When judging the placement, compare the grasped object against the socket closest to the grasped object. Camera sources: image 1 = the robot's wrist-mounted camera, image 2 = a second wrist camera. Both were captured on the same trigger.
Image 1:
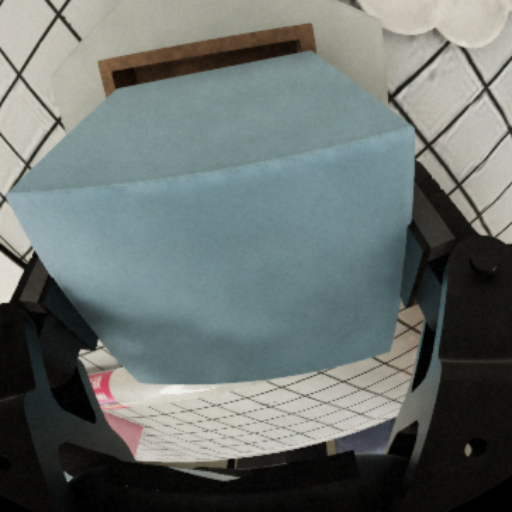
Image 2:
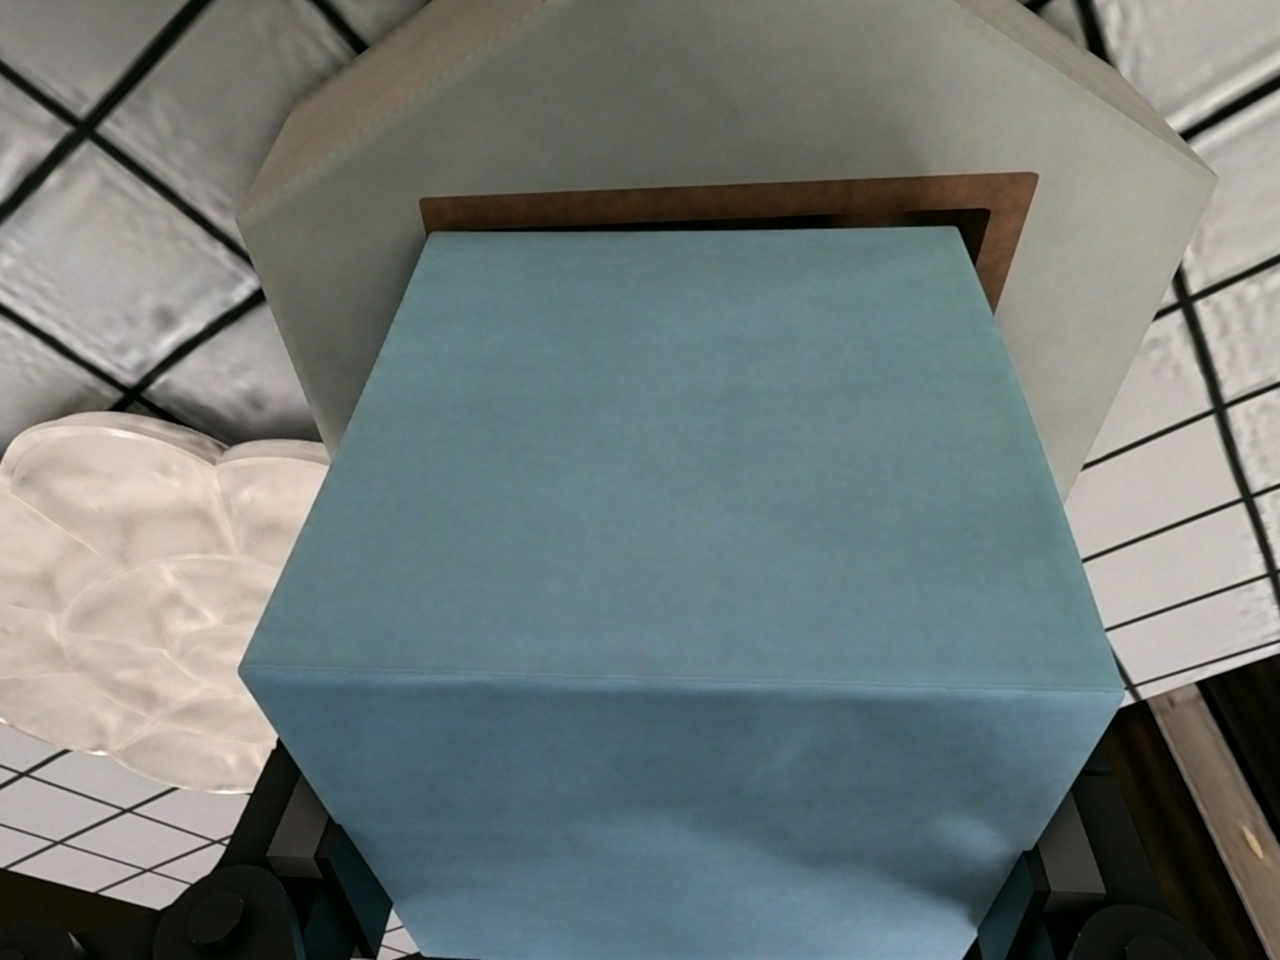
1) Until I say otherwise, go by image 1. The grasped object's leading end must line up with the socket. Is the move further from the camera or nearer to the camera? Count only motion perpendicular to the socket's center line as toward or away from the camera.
nearer

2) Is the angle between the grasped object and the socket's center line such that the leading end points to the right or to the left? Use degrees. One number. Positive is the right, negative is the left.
-6

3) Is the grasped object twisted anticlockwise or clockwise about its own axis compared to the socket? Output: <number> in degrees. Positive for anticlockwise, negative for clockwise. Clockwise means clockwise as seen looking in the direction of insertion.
+1

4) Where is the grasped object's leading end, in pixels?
[232, 158]

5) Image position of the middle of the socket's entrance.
[218, 146]

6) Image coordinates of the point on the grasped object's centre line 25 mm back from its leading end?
[233, 195]

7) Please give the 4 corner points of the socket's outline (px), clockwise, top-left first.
[110, 71], [300, 38], [320, 209], [156, 225]

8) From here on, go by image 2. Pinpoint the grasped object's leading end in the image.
[689, 423]

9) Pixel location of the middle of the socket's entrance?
[718, 412]

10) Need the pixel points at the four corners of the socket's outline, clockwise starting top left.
[462, 229], [992, 207], [897, 540], [525, 556]

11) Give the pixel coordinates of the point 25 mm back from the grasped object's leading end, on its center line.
[684, 538]

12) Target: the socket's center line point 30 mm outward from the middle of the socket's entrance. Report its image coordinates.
[736, 550]

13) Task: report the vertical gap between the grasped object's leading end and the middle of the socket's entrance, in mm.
5.7

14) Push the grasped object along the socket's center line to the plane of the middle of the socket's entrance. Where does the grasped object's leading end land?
[687, 400]

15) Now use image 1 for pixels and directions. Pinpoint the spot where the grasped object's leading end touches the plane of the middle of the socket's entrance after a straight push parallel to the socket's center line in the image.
[233, 152]

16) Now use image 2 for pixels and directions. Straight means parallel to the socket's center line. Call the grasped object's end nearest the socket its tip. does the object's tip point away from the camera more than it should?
yes
